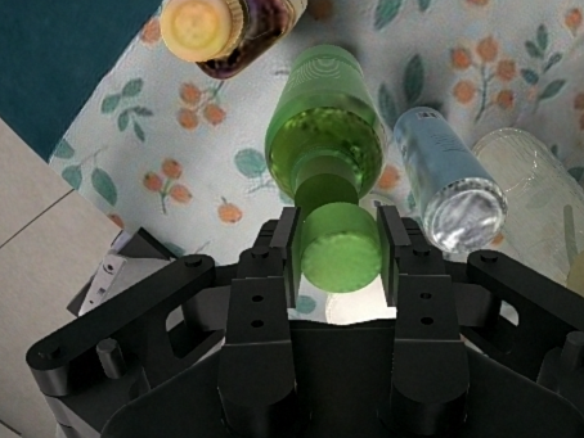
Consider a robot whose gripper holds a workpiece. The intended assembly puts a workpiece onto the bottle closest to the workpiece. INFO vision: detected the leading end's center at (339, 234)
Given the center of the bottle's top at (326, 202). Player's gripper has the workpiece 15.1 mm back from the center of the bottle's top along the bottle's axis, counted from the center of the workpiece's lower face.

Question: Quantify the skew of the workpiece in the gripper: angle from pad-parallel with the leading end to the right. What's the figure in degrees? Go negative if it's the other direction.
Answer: -2
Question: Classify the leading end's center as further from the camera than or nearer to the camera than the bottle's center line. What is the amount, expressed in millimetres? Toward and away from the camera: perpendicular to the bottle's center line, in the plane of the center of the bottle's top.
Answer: further, 5.5 mm
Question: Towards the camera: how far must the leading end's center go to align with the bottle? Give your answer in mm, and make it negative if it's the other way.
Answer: +5.5
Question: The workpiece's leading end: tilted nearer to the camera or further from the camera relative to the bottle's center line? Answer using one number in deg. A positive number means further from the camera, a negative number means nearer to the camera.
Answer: -1
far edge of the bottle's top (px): (327, 229)
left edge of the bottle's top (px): (293, 203)
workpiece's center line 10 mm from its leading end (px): (340, 251)
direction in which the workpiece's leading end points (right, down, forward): [-0.06, -0.42, 0.91]
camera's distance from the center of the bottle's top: 16.9 cm
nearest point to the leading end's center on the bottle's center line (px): (326, 223)
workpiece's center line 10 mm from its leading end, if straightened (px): (340, 250)
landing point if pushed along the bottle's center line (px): (338, 213)
